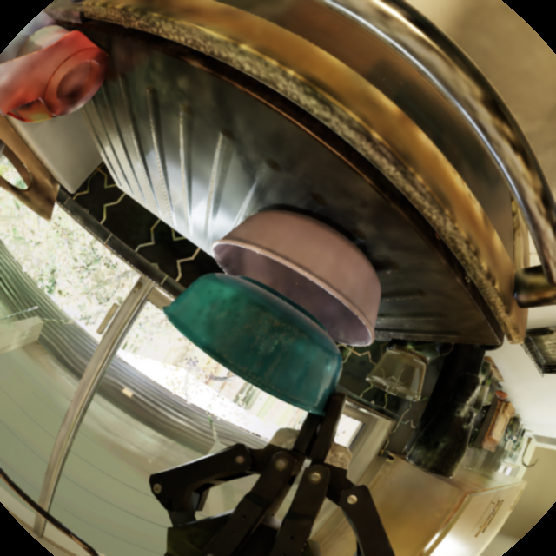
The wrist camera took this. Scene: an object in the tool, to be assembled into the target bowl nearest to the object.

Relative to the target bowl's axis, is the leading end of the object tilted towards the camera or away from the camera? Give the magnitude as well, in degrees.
Towards, 1.0 deg
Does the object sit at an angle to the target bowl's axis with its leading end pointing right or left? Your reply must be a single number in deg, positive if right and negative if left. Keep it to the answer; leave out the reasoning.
1.2
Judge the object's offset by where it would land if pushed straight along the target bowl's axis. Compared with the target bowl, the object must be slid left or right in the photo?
Right
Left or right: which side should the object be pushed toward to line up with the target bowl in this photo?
right
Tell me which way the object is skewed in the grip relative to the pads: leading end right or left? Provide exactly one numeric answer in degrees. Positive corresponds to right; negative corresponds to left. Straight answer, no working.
14.1
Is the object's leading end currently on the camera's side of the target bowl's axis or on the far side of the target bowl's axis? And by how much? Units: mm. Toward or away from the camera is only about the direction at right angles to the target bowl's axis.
Hard to tell from this view: somewhere between 4.0 mm to the camera's side and 8.0 mm to the far side. I'd look again from closer, or from another side.
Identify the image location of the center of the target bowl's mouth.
(287, 300)
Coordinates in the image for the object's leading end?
(280, 306)
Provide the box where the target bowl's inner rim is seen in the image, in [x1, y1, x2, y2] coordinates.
[213, 244, 369, 343]
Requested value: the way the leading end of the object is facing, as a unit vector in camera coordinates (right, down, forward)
[0.53, -0.81, 0.27]
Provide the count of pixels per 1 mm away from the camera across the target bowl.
0.4
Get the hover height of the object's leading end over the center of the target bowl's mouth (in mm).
5.6 mm
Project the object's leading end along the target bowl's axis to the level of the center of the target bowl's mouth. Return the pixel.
(285, 299)
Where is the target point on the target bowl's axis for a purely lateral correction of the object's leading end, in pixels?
(283, 308)
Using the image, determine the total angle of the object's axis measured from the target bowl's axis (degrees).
1.5 deg
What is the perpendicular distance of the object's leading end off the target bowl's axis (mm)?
1.8 mm
